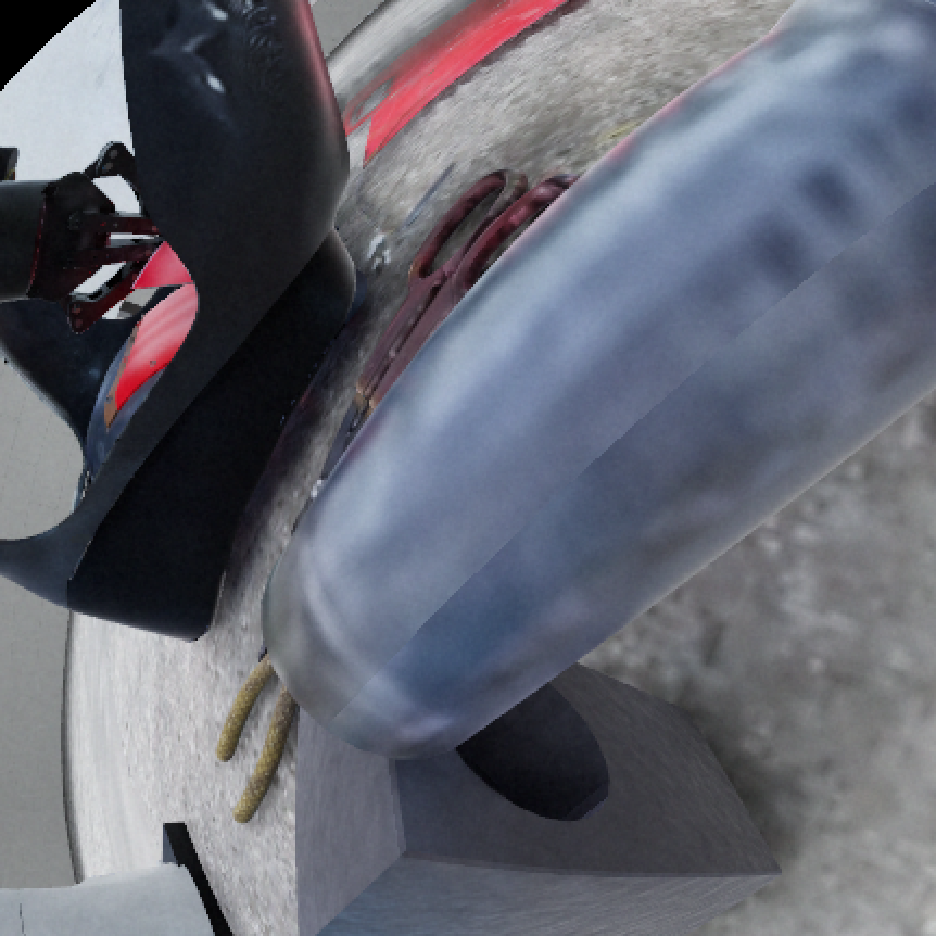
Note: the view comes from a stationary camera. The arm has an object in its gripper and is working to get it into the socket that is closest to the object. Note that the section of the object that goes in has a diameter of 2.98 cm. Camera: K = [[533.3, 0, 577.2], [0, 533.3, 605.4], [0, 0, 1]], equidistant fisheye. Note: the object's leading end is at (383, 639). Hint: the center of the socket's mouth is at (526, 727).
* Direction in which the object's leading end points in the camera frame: [-0.69, 0.56, 0.45]
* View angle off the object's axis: 45°
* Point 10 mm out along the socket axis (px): (572, 680)
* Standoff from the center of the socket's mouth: 3.8 mm
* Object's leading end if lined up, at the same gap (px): (542, 710)
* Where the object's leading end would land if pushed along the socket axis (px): (368, 660)
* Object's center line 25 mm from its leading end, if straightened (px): (513, 464)

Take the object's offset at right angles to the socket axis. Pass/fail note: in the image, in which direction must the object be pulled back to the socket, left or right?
Right

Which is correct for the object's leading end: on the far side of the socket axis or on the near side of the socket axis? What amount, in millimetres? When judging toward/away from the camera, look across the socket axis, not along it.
12.1 mm to the near side

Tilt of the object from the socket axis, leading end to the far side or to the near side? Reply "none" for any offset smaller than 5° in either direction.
Far side

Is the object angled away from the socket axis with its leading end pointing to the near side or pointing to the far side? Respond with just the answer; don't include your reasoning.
Far side
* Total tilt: 12°
